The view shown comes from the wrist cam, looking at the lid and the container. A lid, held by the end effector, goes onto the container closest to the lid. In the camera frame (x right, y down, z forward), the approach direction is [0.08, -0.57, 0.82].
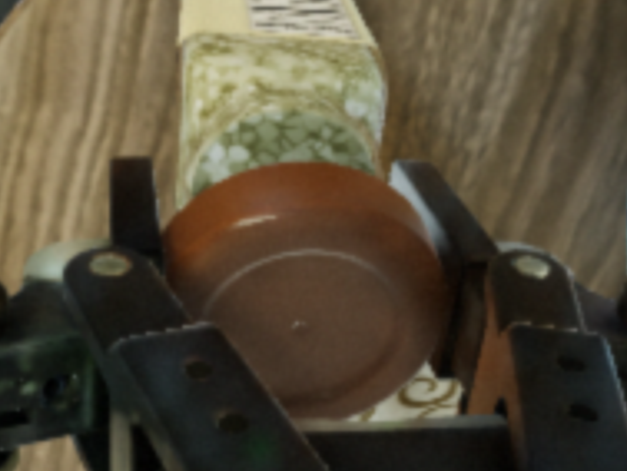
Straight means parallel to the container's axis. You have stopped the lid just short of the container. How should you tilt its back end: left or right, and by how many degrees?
Left, 3°

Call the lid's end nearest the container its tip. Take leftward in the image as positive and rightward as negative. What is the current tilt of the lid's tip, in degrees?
3°

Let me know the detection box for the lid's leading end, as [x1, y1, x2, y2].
[146, 159, 432, 384]

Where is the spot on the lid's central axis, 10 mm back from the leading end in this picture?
[300, 325]

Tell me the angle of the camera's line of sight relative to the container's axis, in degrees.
27 degrees

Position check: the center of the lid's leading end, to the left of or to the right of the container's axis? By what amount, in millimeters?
Left, 0.9 mm

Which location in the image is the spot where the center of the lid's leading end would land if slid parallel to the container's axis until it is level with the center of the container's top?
[279, 197]

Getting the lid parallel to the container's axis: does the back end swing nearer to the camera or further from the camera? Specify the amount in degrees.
Nearer, 8 degrees

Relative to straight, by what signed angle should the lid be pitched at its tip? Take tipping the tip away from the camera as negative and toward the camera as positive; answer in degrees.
-8°

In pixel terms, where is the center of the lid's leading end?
[291, 282]

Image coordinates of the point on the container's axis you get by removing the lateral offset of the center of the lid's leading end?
[297, 285]

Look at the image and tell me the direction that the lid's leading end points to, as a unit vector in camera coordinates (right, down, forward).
[0.01, -0.67, 0.74]

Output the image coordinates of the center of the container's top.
[284, 200]

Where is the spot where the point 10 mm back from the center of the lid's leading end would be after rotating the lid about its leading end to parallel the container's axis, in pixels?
[295, 318]

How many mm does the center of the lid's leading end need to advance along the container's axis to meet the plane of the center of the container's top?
29.1 mm

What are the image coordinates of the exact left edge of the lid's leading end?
[148, 306]
